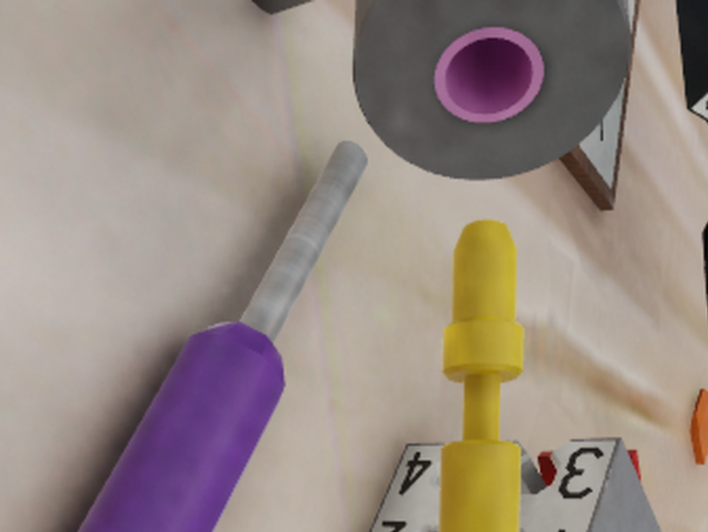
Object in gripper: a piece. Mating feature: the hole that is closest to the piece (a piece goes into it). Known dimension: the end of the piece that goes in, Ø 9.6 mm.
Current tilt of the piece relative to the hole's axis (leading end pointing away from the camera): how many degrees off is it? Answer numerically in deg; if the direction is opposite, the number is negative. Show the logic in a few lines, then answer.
If it were straight, the piece would be seen about 49° from end-on
It's seen about 69° from end-on
Its back end leans 69 - 49 = 20° farther from the camera, so its leading end points closer to the camera
Answer: -20

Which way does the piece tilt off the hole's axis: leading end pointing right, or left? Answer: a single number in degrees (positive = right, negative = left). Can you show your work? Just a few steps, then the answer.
Leading end at x=485, y=226
30 mm back along its center line: x=479, y=482
If it were straight, that would be at x=485, y=457
The difference has a component of 6.5 px left
At about 8.86 px/mm, that's 6.5 / 8.86 = 0.7 mm
Its back end leans asin(0.7 / 30) = 1° that way, so its leading end points right
Answer: +1

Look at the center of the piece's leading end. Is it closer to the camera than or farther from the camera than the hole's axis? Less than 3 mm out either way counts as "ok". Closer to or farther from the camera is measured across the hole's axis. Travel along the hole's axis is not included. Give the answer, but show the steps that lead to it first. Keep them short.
Leading end at x=485, y=226, hole at x=488, y=77
Gap along the axis ≈ 20.6 mm
Pushed straight in, it lands at x=485, y=89
Its miss has a component of 11.7 px farther from the camera
Scale that way ≈ 7.0 px/mm
Offset = 11.7 / 7.0 = 1.7 mm
Answer: ok

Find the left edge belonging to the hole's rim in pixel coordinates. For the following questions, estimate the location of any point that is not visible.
x=444, y=81

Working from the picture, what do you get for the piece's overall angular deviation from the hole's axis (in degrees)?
20
